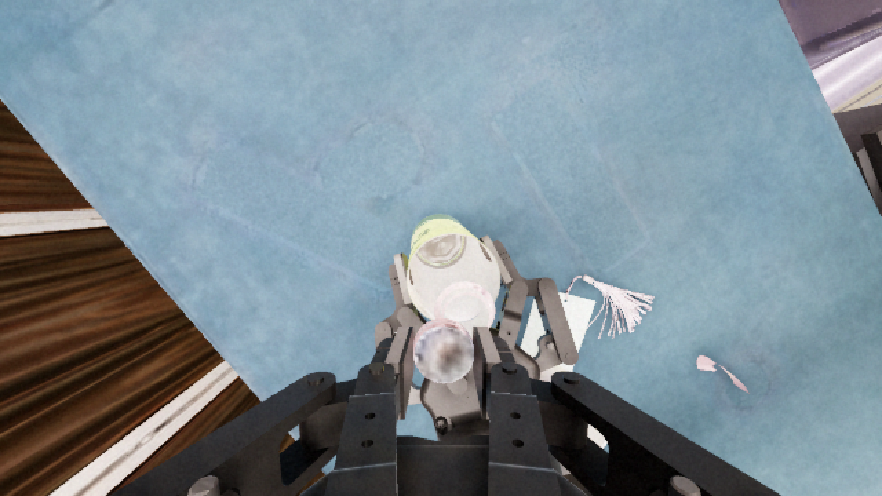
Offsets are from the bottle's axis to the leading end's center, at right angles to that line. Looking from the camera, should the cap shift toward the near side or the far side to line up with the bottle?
Near side
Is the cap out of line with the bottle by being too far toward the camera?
No
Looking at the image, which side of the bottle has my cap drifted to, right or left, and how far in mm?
Left, 13.0 mm
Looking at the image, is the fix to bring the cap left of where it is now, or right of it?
The fix is to bring it right.
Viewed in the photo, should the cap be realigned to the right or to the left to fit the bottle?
Right
